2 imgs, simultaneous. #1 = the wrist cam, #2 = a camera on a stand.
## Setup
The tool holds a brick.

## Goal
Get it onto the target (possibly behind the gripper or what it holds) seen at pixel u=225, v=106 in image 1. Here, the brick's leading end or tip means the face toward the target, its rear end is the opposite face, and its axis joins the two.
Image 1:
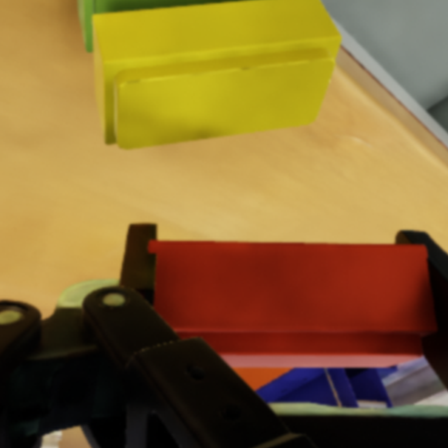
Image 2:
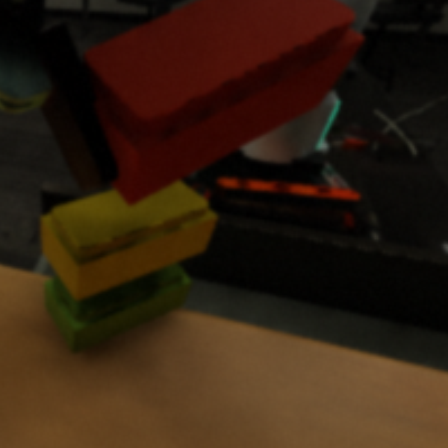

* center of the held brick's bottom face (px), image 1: x=276, y=259
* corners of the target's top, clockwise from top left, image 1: x=116, y=82, x=339, y=57, x=316, y=125, x=116, y=152
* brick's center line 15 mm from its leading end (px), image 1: x=280, y=322
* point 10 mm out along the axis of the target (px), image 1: x=236, y=134
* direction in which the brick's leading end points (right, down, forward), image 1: [0.00, -0.89, 0.45]
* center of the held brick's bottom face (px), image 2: x=191, y=118
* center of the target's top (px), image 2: x=131, y=206
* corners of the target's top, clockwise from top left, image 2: x=47, y=208, x=170, y=172, x=213, y=204, x=80, y=250
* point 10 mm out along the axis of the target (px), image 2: x=134, y=183
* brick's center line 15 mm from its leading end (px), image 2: x=206, y=70
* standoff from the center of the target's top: 38.9 mm
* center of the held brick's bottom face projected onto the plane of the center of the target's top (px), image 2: x=163, y=225
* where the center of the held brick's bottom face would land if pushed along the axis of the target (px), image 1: x=232, y=140
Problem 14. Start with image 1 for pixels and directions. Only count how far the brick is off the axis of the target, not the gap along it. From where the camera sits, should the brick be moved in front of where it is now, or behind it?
in front
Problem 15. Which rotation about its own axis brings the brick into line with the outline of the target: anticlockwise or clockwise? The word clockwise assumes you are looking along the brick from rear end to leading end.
clockwise
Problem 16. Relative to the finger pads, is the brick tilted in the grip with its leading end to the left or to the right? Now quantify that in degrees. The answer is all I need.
left, 1 deg
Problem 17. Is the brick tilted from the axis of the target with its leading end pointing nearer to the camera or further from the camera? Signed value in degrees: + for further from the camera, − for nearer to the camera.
-10
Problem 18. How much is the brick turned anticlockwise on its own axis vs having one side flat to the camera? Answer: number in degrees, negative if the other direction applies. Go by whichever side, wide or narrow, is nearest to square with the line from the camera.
-12
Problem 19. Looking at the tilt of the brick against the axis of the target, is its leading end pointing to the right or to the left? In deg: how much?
right, 17 deg
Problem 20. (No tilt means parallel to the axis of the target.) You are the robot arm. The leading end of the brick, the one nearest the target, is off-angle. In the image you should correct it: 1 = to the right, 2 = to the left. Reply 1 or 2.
2
